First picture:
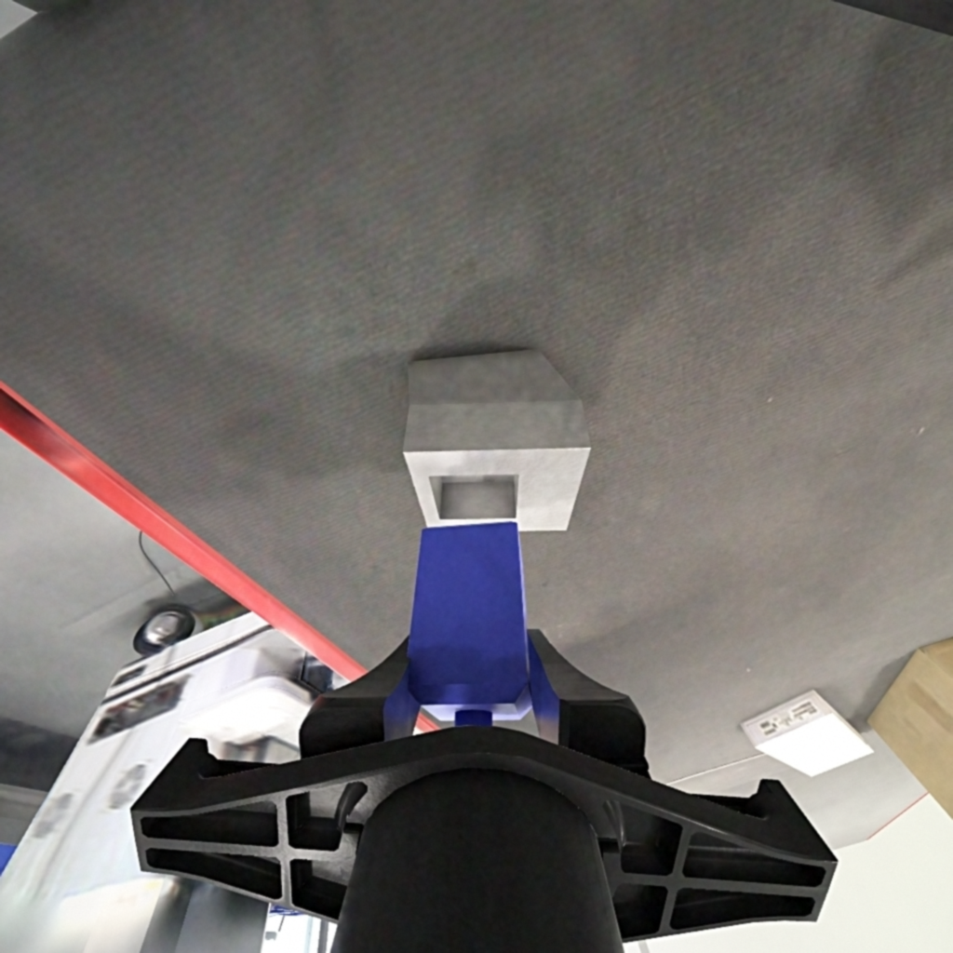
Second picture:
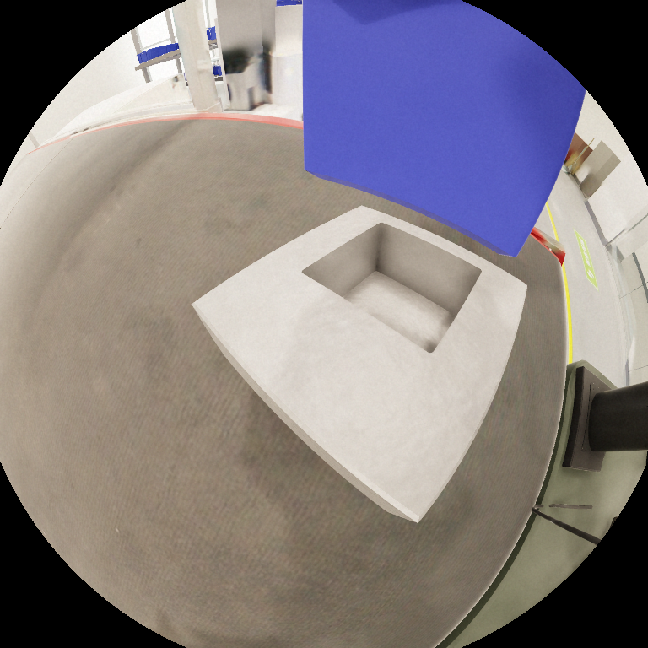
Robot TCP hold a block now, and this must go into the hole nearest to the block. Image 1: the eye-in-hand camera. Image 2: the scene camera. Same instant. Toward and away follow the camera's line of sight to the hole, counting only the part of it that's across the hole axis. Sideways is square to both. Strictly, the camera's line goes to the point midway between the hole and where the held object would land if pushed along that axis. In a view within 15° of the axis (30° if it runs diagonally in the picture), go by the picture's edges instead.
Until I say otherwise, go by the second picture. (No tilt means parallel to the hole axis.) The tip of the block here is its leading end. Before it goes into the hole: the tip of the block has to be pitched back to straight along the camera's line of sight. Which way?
Toward the lens
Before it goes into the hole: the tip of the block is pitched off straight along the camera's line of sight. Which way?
Away from the lens
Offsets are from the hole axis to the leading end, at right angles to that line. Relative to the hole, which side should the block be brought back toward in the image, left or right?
Left
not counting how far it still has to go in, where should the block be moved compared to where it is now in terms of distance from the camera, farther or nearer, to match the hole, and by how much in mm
farther, 2.3 mm
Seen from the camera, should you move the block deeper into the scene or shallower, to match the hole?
Deeper
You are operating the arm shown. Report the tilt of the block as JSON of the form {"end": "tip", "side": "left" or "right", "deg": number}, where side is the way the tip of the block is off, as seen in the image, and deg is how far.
{"end": "tip", "side": "left", "deg": 5}
